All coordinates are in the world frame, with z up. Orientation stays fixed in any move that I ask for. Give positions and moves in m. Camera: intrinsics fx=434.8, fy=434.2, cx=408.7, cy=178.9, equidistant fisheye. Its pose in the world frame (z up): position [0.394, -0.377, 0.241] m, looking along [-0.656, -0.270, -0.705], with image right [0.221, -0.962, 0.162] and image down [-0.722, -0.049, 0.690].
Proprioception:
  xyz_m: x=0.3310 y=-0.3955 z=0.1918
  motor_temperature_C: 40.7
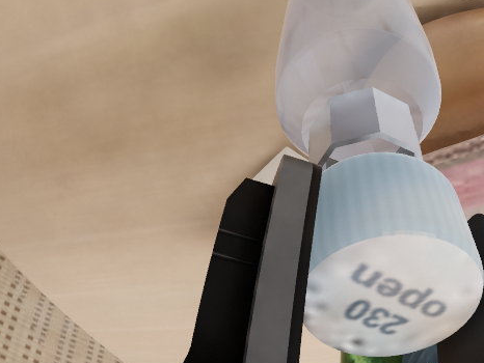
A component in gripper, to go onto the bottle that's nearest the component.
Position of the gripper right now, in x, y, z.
x=0.3310 y=-0.3955 z=0.1918

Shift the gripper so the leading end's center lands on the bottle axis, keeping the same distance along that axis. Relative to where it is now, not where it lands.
x=-0.0036 y=-0.0005 z=0.0000

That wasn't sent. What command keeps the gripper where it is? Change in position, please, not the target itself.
x=0.0000 y=0.0000 z=0.0000
